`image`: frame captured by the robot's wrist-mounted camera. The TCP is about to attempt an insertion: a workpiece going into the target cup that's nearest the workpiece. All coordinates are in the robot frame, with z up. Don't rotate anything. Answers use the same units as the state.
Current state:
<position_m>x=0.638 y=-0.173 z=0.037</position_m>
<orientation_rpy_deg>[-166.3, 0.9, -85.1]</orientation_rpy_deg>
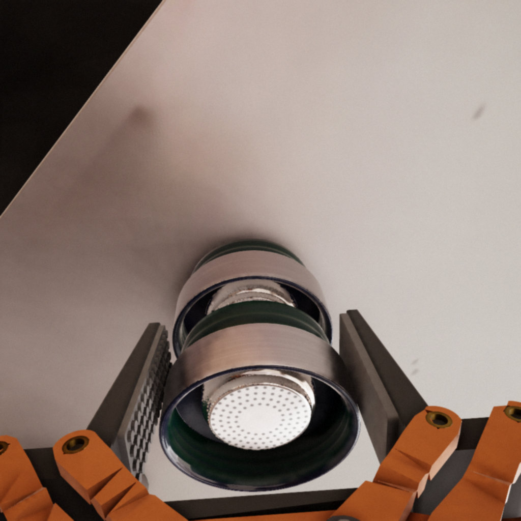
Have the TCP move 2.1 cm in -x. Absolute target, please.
x=0.617 y=-0.173 z=0.037

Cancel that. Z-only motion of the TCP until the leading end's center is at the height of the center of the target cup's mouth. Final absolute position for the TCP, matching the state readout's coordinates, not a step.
x=0.638 y=-0.173 z=0.029
